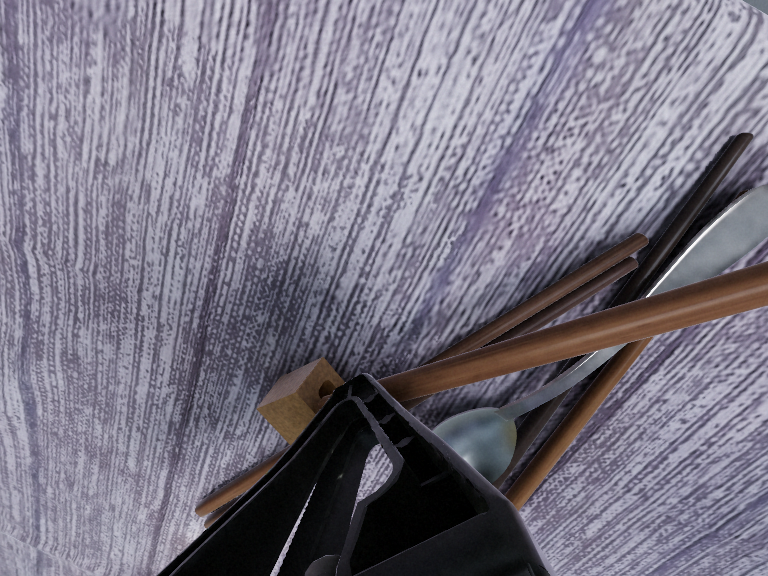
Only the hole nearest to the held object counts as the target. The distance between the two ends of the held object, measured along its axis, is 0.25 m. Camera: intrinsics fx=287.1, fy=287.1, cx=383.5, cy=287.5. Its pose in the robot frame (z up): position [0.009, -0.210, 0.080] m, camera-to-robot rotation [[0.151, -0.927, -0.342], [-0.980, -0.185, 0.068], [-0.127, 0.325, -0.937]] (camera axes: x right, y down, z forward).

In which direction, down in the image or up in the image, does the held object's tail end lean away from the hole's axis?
Down
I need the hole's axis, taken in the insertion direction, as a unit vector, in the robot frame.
[-0.69, 0.69, -0.24]
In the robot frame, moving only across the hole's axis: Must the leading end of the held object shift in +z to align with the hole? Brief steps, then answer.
Move down in the image ≈ -4.8 mm, along [-0.69, -0.50, 0.52]
Move away from the camera ≈ 7.1 mm, along [-0.24, -0.52, -0.82]
z: -4.8 × 0.52 + 7.1 × -0.82 = -8.3 mm
=> No
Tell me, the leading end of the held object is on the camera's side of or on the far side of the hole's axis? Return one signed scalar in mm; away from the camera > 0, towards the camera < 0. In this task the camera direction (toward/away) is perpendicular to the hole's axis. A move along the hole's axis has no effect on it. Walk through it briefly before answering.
Leading end at (323, 409), hole at (328, 392)
Gap along the axis ≈ 3.5 mm
Pushed straight in, it lands at (317, 411)
Its miss has a component of 15.1 px towards the camera
Scale that way ≈ 2.12 px/mm
Offset = 15.1 / 2.12 = 7.1 mm
=> -7.1
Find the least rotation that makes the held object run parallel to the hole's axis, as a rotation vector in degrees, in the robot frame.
[-4, -2, 6]
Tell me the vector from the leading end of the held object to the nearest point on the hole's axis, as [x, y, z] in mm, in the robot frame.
[1.6, -1.3, -8.4]
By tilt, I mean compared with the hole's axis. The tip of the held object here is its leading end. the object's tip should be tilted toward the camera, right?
no
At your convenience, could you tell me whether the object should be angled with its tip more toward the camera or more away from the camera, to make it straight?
Away
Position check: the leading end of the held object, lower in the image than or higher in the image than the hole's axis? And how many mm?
4.8 mm lower
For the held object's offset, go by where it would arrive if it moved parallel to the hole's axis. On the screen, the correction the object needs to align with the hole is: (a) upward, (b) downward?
(a) upward
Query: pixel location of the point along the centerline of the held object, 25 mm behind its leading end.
(381, 392)
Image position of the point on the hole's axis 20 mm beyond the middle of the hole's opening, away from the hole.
(365, 379)
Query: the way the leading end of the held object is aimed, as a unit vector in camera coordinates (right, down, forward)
[-0.82, 0.38, 0.42]
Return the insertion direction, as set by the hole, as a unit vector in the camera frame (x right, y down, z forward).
[-0.75, 0.43, 0.51]
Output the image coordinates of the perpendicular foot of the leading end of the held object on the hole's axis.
(334, 390)
